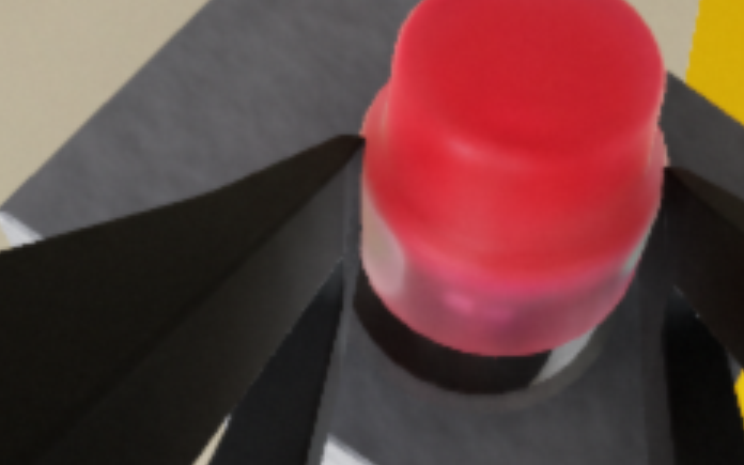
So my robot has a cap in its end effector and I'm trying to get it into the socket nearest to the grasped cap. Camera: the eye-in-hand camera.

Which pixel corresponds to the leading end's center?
(500, 230)
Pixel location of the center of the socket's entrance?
(481, 254)
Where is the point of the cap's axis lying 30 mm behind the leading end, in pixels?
(531, 45)
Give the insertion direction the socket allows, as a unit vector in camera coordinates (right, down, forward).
[-0.30, 0.36, 0.88]
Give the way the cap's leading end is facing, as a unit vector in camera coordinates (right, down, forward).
[-0.11, 0.62, 0.77]
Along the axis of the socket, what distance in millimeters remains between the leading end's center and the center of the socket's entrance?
7.4 mm
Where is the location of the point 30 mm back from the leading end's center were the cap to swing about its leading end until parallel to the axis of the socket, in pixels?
(591, 122)
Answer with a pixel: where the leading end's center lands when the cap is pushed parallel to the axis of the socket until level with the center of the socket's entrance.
(483, 249)
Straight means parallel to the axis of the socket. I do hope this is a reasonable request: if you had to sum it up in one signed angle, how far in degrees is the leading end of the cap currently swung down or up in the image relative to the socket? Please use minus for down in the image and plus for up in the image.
-16°
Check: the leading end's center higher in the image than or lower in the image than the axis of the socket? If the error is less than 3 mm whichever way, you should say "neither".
neither
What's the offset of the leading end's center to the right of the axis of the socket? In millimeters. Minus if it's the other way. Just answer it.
0.3
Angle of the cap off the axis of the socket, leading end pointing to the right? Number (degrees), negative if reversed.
10
